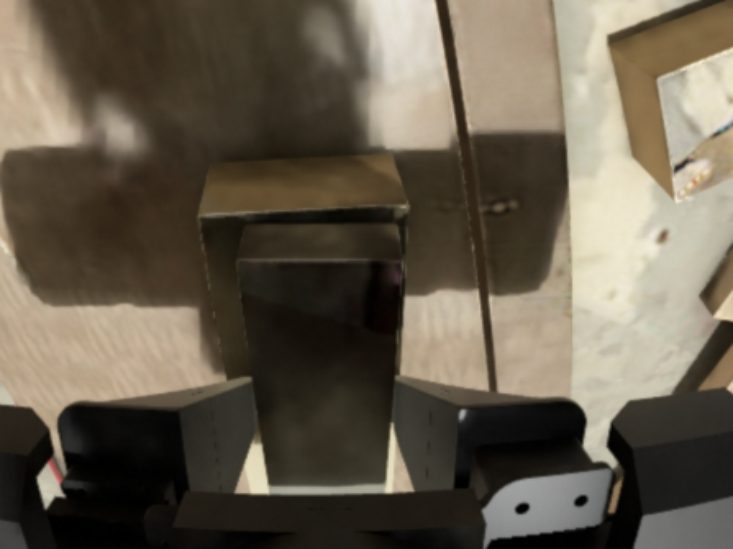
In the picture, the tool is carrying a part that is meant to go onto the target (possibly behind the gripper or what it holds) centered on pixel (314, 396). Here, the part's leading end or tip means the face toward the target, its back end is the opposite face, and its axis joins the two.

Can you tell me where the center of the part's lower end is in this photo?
[324, 366]

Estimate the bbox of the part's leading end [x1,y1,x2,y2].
[244, 222, 398, 464]

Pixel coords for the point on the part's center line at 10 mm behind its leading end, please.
[324, 389]

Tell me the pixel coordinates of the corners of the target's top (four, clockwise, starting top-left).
[194, 214], [411, 202], [392, 504], [253, 513]

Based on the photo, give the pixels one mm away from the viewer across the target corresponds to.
1.9

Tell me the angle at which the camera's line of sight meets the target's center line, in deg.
47.4

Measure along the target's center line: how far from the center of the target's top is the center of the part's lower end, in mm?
3.8 mm

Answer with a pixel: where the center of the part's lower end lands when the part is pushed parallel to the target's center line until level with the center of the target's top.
[324, 358]

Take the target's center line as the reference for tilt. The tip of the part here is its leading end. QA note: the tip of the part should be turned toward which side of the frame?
Left

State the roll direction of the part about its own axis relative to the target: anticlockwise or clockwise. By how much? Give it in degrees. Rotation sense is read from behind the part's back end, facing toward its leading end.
0.8 deg clockwise

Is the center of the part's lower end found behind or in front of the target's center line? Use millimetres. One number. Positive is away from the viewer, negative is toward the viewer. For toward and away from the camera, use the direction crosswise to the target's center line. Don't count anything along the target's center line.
-18.1

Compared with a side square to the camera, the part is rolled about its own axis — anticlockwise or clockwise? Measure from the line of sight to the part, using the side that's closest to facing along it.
Anticlockwise

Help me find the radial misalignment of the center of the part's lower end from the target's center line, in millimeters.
18.6

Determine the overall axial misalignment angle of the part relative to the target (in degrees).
4.3
